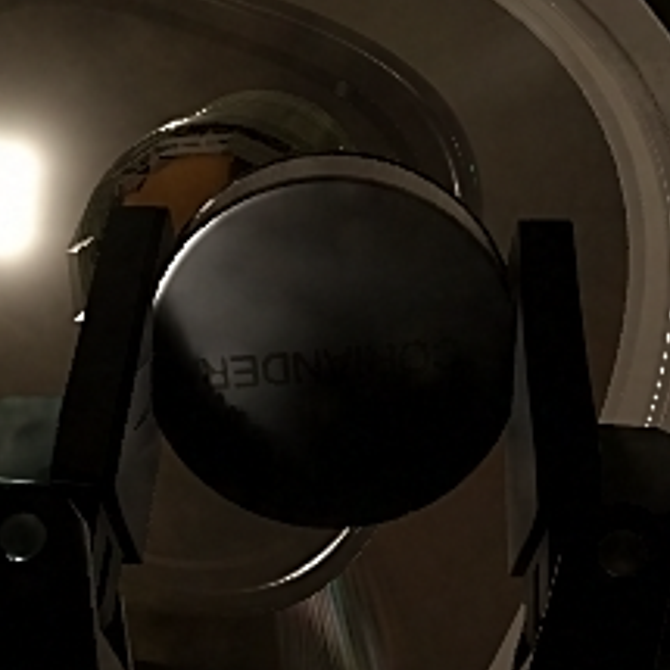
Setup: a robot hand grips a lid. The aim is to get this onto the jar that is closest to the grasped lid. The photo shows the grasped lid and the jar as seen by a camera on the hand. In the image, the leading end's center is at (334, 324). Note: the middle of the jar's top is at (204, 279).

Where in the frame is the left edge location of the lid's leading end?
(156, 319)
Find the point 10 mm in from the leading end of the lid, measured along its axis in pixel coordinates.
(331, 350)
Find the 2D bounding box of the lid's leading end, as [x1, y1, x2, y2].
[157, 149, 513, 484]
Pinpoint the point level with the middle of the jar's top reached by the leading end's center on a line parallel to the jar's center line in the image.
(336, 308)
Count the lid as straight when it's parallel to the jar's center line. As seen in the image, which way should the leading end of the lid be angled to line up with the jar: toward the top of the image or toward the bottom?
bottom
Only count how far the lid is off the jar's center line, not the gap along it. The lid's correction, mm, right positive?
-17.4 mm
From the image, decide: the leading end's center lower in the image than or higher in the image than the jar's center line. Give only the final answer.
lower
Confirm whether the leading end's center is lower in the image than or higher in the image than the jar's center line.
lower
